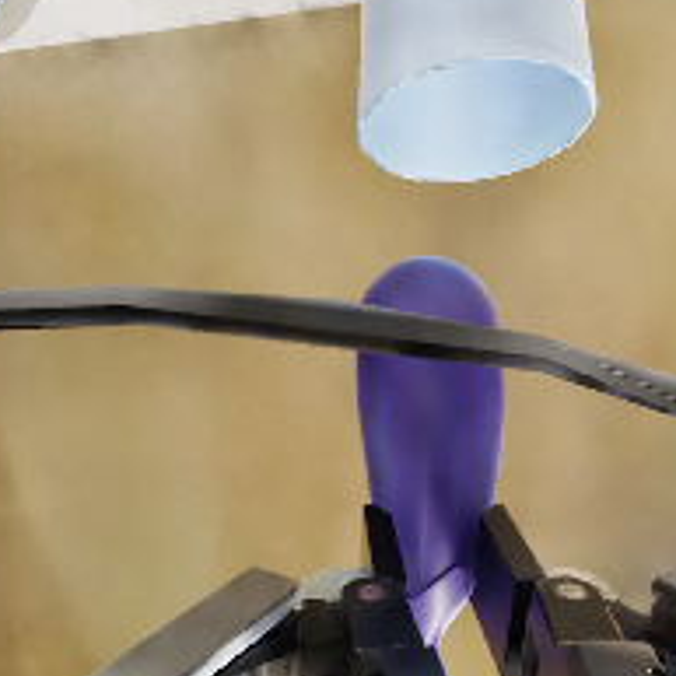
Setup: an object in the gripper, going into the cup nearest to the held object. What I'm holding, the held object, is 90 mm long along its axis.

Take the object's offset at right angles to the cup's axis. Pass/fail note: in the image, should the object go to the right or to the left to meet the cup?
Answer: To the right
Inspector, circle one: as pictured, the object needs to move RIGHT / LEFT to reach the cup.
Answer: Right
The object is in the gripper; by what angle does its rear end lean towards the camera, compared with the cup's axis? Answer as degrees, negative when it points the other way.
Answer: -6.1
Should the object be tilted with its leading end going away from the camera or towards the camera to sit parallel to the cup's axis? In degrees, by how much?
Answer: Away, 6.1°
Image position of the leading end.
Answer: (421, 257)
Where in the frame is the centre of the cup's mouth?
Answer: (474, 128)
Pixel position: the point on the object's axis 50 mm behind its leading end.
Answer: (431, 496)
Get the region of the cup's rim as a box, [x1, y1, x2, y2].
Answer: [363, 61, 590, 179]
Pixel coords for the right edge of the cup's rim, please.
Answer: (590, 113)
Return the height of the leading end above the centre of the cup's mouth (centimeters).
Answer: 2.58 cm
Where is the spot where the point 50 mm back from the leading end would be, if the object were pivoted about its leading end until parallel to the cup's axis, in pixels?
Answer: (433, 496)
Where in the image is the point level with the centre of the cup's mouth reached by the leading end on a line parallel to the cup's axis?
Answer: (416, 133)
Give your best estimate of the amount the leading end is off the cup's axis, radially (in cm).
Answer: 1.21 cm
